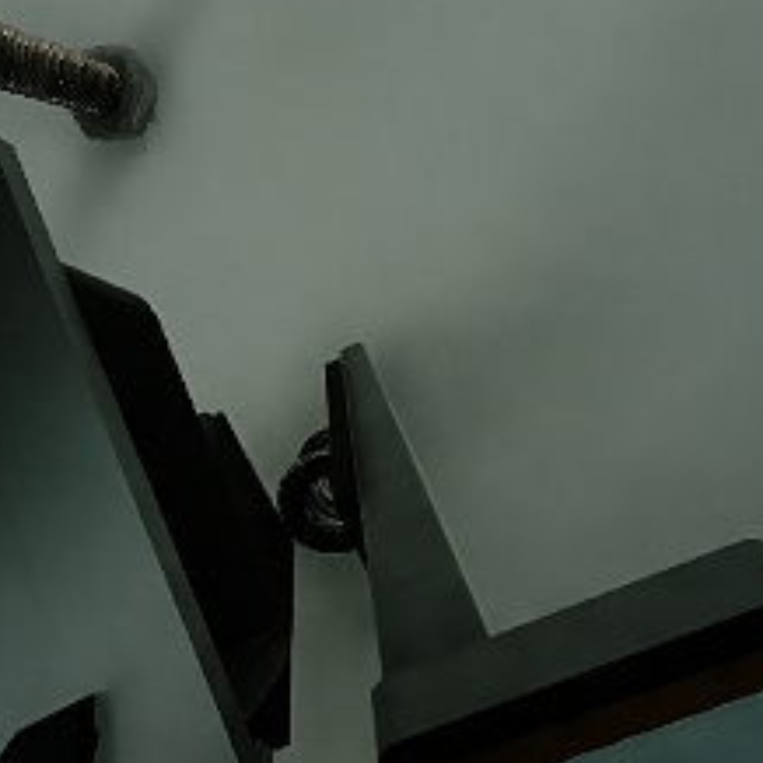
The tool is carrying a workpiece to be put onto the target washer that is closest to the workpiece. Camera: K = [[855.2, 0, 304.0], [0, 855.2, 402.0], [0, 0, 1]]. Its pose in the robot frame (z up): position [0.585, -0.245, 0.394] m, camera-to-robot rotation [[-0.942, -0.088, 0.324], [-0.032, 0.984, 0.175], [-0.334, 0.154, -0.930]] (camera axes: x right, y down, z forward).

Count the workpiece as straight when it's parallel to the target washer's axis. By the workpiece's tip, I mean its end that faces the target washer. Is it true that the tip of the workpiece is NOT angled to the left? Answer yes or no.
no
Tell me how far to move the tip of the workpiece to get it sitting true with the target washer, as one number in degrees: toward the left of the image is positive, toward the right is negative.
-19°
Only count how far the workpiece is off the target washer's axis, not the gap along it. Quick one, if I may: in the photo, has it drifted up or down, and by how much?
Down, 2.4 mm
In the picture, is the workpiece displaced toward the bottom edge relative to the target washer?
Yes
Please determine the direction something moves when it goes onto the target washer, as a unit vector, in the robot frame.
[0.00, 0.00, -1.00]
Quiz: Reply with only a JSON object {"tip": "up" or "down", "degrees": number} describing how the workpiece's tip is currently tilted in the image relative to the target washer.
{"tip": "up", "degrees": 10}
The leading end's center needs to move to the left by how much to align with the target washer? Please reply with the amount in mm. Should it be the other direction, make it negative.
-0.4
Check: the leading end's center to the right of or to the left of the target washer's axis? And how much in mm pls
0.4 mm left
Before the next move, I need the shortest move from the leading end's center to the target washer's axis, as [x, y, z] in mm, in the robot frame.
[-0.4, -2.4, 0.0]
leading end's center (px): (333, 499)
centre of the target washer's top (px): (344, 479)
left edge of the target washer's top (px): (293, 474)
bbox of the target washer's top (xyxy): [293, 426, 397, 531]
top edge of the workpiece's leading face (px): (333, 447)
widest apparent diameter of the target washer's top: 109 px
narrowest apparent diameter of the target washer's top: 100 px
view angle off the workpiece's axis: 26°
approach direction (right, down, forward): [0.33, -0.15, 0.93]
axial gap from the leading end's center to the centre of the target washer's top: 5.4 mm
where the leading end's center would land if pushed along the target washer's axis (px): (342, 491)
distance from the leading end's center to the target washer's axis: 2.4 mm
